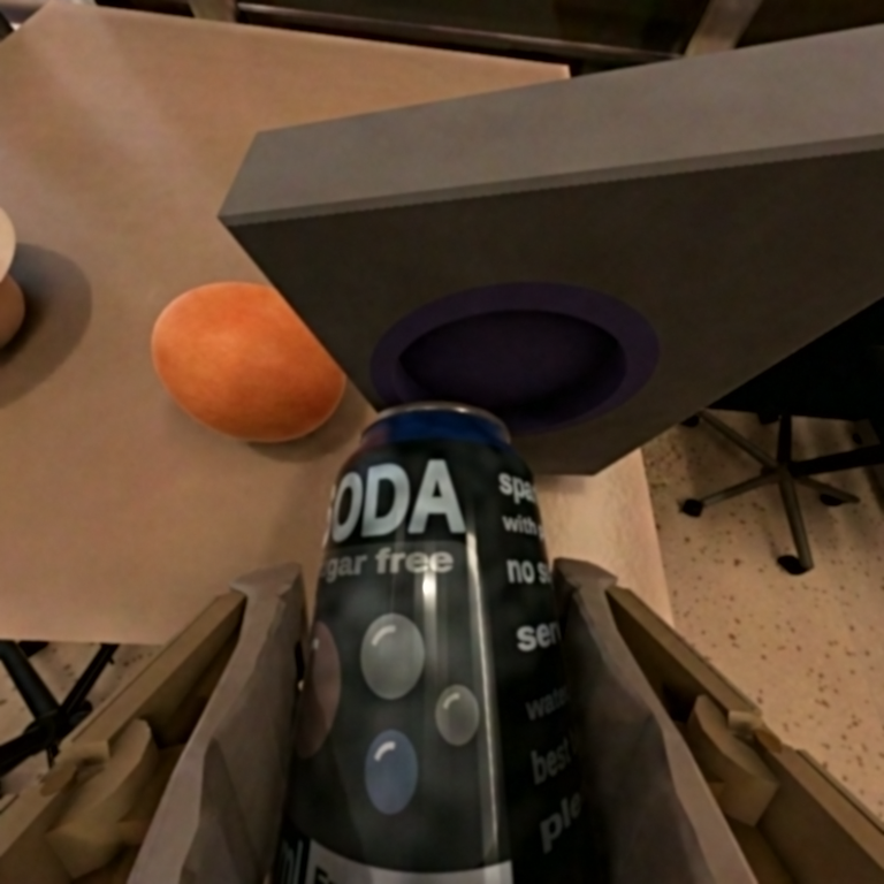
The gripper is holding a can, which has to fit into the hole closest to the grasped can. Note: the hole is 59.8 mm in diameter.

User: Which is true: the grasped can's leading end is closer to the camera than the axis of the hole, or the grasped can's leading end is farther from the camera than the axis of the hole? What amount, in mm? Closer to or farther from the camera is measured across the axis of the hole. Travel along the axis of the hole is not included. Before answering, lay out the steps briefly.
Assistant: Leading end at (435,443), hole at (500,392)
Gap along the axis ≈ 5.5 mm
Pushed straight in, it lands at (436,429)
Its miss has a component of 38.1 px farther from the camera
Scale that way ≈ 1.3 px/mm
Offset = 38.1 / 1.3 = 29.3 mm
Answer: 29.3 mm farther
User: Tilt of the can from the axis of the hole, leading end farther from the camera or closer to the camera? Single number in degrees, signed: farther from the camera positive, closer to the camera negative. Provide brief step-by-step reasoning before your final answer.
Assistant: If it were straight, the can would be seen about 71° from end-on
It's seen about 62° from end-on
Its rear end leans 71 - 62 = 9° closer to the camera, so its leading end points farther from the camera
Answer: +9
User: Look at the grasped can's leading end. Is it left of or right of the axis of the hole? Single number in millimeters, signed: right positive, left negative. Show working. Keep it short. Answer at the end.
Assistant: Leading end at (435,443), hole at (500,392)
Gap along the axis ≈ 5.5 mm
Pushed straight in, it lands at (436,429)
Its miss has a component of 61.1 px left
Scale that way ≈ 3.04 px/mm
Offset = 61.1 / 3.04 = 20.1 mm
Answer: -20.1
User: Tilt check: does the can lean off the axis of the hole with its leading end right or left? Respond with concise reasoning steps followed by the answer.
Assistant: Leading end at (435,443)
50 mm back along its center line: (435,594)
If it were straight, that would be at (424,592)
The difference has a component of 13.2 px right
At about 3.28 px/mm, that's 13.2 / 3.28 = 4.0 mm
Its rear end leans asin(4.0 / 50) = 5° that way, so its leading end points left
Answer: left
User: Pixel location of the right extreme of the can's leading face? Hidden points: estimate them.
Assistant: (508,440)
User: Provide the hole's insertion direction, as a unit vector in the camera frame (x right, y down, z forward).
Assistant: [0.06, -0.94, 0.33]
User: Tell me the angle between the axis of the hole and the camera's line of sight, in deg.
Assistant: 61
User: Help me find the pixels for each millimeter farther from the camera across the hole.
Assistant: 1.9
